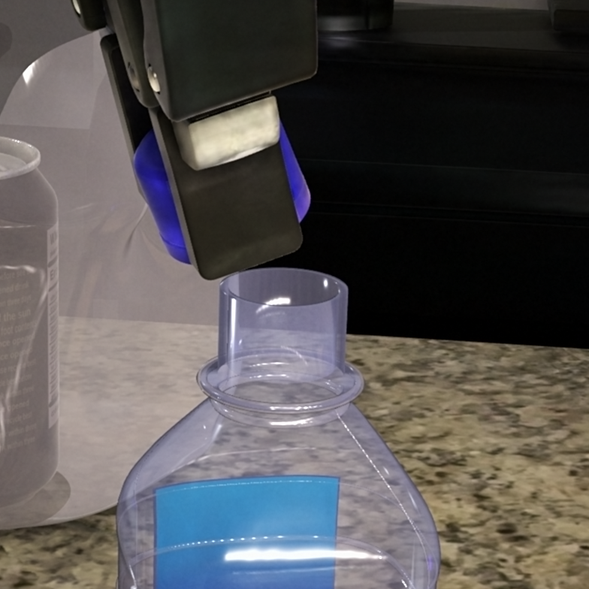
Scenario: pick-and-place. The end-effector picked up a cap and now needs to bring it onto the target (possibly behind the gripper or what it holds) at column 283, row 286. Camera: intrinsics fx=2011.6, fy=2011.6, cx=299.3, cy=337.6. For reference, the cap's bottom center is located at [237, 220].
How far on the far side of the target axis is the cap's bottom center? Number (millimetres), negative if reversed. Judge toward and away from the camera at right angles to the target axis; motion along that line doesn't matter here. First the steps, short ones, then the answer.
Bottom at [237, 220], target at [283, 286]
Gap along the axis ≈ 9.1 mm
Pushed straight on, it lands at [236, 263]
Its miss has a component of 21.6 px farther from the camera
Scale that way ≈ 1.59 px/mm
Offset = 21.6 / 1.59 = 13.6 mm
Answer: 13.6

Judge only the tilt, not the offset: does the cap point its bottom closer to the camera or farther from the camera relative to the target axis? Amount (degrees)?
Farther, 14°

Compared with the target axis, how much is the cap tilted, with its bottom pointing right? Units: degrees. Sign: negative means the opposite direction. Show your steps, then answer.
Bottom at [237, 220]
10 mm back along its center line: [221, 179]
If it were straight, that would be at [239, 172]
The difference has a component of 17.8 px left
At about 5.05 px/mm, that's 17.8 / 5.05 = 3.5 mm
Its top leans asin(3.5 / 10) = 20° that way, so its bottom points right
Answer: 20
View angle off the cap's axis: 61°
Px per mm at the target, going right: 5.1
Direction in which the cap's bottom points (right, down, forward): [0.32, 0.78, 0.54]
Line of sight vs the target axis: 71°
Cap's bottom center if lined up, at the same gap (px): [285, 242]
